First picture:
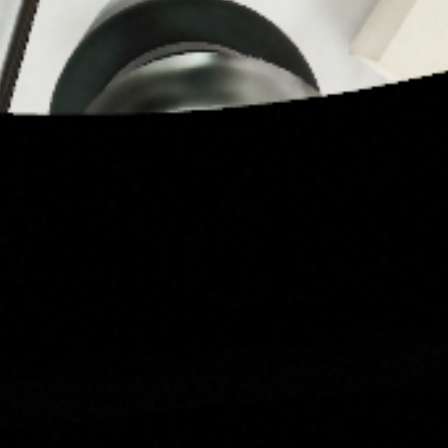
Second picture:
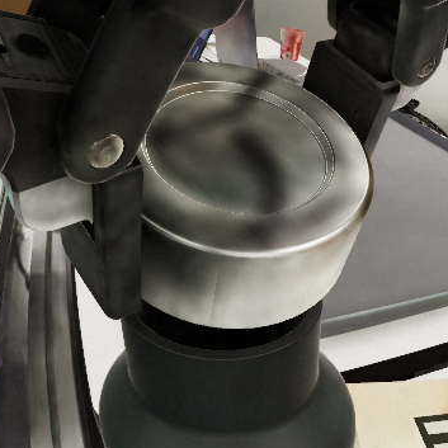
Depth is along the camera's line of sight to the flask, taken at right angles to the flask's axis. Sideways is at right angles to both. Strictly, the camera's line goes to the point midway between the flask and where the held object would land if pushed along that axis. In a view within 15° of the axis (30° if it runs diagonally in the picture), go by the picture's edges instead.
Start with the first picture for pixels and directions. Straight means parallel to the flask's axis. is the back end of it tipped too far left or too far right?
left
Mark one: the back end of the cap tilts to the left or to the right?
left
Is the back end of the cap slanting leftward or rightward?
It slants leftward.
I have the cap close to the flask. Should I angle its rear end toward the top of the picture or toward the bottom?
Top
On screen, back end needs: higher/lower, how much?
Higher, 21°
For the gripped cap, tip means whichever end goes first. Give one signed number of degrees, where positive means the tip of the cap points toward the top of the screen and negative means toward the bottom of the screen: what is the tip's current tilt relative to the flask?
21
